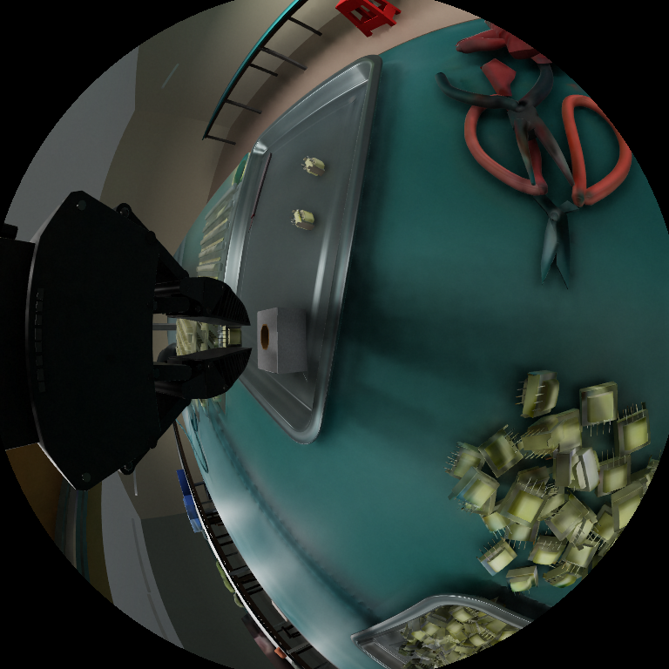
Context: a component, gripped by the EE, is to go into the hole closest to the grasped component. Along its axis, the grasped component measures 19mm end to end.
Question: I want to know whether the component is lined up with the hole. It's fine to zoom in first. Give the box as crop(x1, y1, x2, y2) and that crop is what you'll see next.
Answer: crop(200, 290, 300, 390)
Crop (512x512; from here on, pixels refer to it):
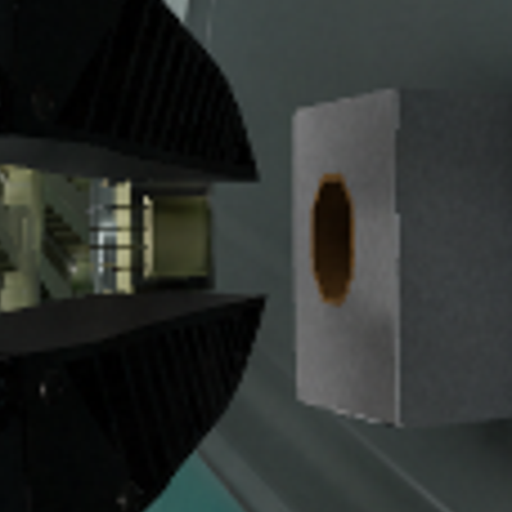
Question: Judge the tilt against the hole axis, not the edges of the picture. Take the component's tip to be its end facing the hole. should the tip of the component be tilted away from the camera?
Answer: no
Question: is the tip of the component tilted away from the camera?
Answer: yes
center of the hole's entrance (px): x=331, y=239
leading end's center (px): x=206, y=236
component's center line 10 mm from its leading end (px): x=149, y=237
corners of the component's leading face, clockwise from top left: x=197, y=182, x=214, y=180, x=216, y=292, x=199, y=290
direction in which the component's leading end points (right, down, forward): [0.68, -0.01, 0.73]
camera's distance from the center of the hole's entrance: 20.9 cm
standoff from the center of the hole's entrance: 21.8 mm
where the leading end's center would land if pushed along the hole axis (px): x=328, y=235
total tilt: 6°
